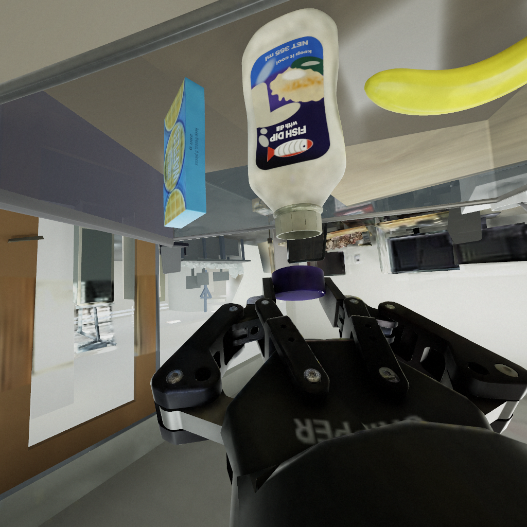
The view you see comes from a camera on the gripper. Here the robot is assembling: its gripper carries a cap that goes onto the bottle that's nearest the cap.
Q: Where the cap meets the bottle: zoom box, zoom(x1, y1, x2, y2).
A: zoom(220, 200, 340, 320)
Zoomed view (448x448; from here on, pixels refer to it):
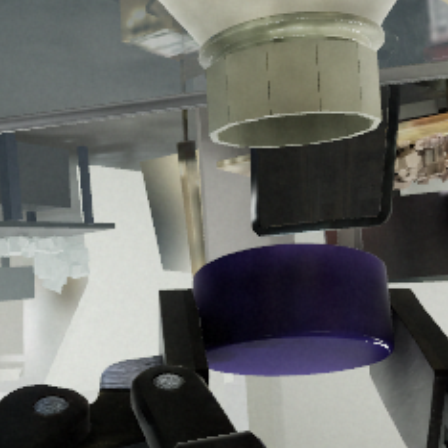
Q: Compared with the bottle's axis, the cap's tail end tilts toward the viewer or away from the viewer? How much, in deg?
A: toward, 16°
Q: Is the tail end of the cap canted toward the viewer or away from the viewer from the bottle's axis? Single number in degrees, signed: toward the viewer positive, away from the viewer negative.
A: 16
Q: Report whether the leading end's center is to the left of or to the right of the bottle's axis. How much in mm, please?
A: left, 4 mm
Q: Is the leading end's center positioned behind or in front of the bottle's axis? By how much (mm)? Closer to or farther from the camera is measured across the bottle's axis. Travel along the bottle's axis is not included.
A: in front, 1 mm
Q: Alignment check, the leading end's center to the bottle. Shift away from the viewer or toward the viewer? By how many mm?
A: away, 1 mm
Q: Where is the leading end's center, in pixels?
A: [285, 275]
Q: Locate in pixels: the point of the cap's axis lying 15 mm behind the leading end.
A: [291, 346]
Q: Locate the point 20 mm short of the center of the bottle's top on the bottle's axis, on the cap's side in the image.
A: [300, 225]
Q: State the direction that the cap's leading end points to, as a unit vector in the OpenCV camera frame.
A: [-0.02, -0.94, 0.34]
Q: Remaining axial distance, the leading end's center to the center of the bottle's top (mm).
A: 30 mm
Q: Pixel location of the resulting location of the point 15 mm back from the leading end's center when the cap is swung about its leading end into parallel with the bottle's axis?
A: [290, 347]
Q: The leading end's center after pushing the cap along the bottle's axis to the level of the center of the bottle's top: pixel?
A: [276, 132]
